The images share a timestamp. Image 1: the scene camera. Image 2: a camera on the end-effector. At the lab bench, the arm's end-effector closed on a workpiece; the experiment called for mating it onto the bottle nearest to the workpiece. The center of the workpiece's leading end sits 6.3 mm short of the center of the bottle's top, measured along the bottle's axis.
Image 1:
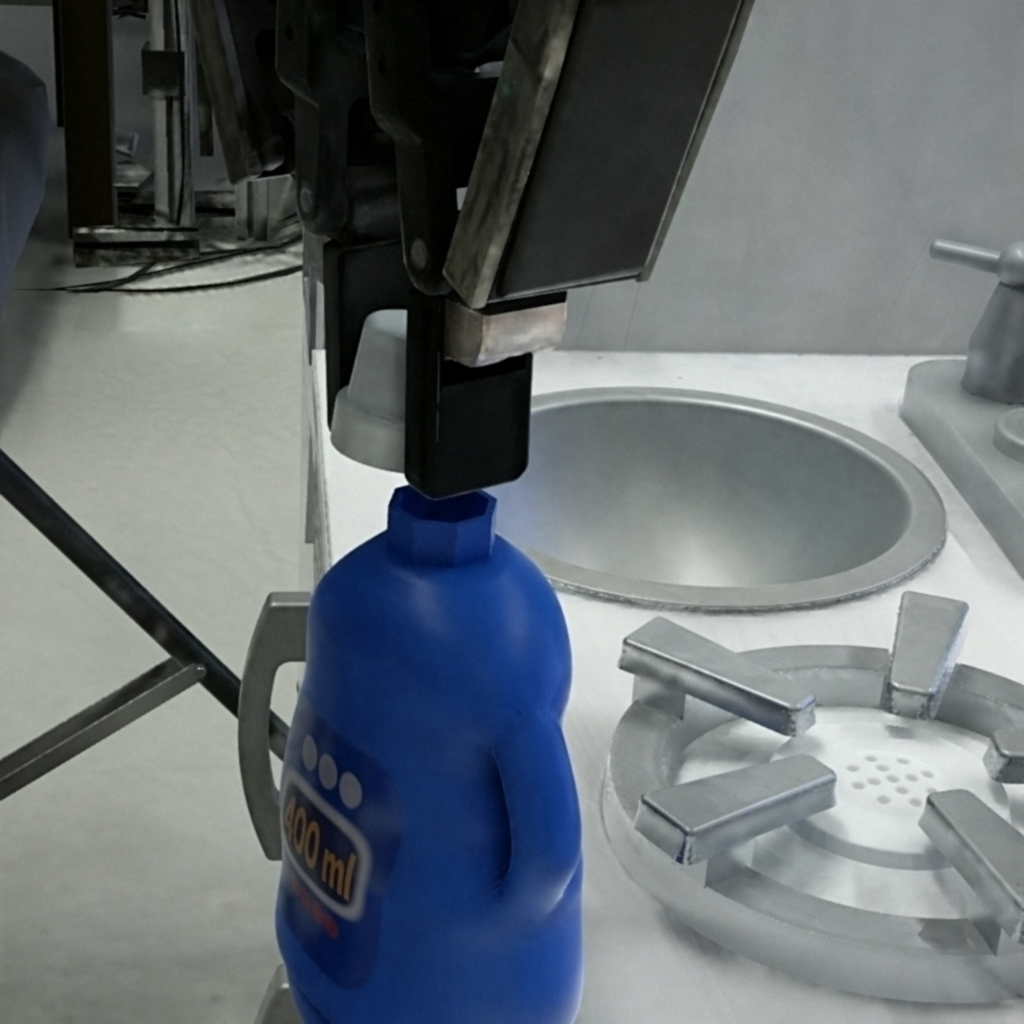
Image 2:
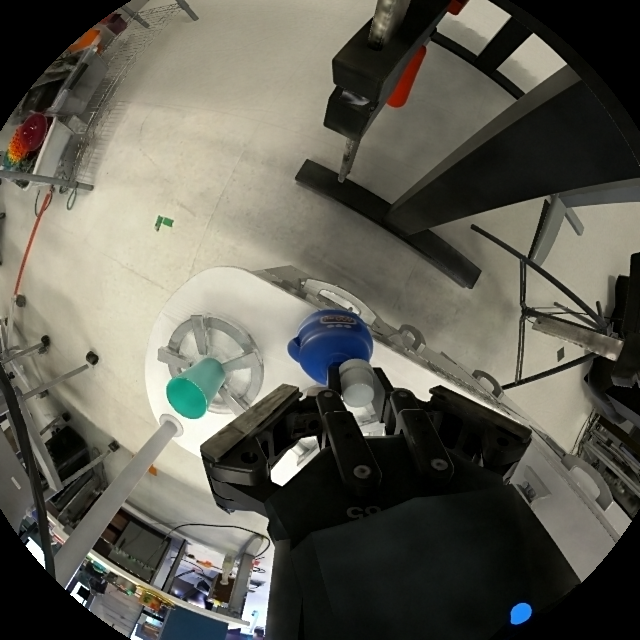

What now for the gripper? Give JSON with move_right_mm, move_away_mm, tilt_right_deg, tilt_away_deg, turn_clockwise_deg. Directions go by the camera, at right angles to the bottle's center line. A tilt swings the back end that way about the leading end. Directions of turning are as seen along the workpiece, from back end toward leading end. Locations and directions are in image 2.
{"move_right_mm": -10.7, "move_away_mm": 0.9, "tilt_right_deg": 2, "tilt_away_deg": -8, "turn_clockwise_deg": 0}
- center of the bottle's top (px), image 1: (442, 501)
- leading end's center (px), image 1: (399, 451)
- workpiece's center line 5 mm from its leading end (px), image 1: (403, 425)
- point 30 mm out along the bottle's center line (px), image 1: (450, 342)
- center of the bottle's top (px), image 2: (339, 374)
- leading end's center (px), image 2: (355, 374)
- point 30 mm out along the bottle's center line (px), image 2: (341, 395)
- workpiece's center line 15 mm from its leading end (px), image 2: (357, 387)
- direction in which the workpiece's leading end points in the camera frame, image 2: [0.04, -0.37, 0.93]
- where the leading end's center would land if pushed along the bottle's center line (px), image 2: (354, 370)
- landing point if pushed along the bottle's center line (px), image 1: (397, 483)
